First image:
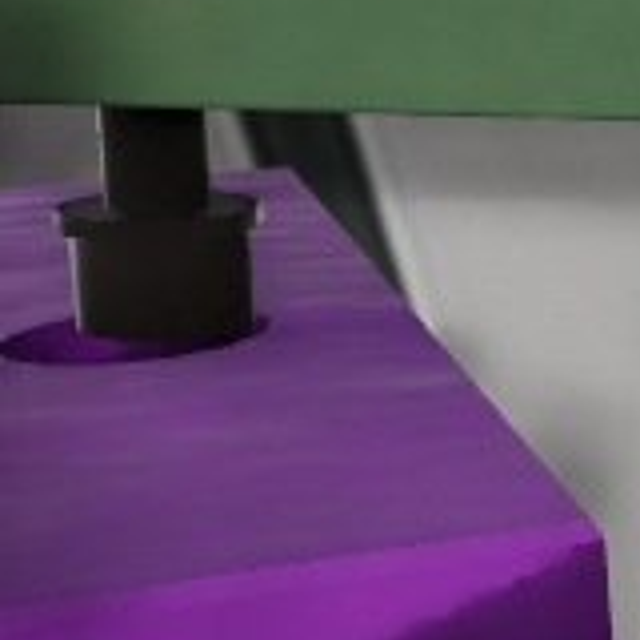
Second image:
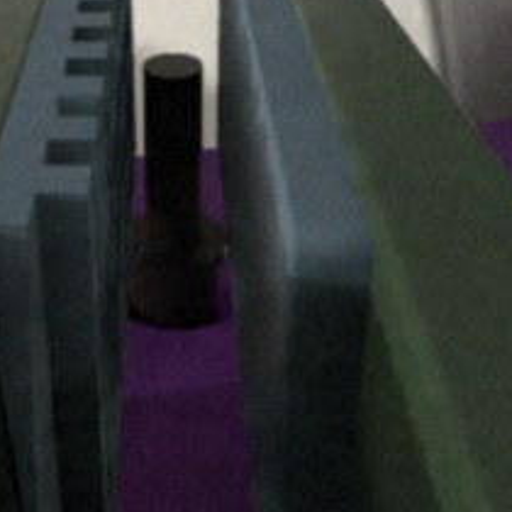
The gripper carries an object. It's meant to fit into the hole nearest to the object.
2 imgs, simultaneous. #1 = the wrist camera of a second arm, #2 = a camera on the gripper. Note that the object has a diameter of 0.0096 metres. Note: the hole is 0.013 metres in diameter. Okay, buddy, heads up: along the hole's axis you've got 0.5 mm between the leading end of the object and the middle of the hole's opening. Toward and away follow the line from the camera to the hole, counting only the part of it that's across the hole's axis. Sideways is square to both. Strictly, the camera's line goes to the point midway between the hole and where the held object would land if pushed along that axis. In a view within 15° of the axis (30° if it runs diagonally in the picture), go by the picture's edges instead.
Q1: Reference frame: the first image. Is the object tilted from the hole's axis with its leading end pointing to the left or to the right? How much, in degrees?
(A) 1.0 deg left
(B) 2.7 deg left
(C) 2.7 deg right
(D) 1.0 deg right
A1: B

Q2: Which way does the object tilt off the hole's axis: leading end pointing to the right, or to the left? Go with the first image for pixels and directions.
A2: left
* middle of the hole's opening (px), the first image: (136, 334)
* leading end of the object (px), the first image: (167, 322)
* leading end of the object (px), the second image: (173, 292)
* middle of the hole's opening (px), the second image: (175, 286)
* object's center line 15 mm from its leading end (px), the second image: (173, 149)
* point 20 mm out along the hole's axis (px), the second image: (176, 90)
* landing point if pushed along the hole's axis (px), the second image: (173, 297)
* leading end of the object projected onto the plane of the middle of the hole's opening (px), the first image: (169, 332)
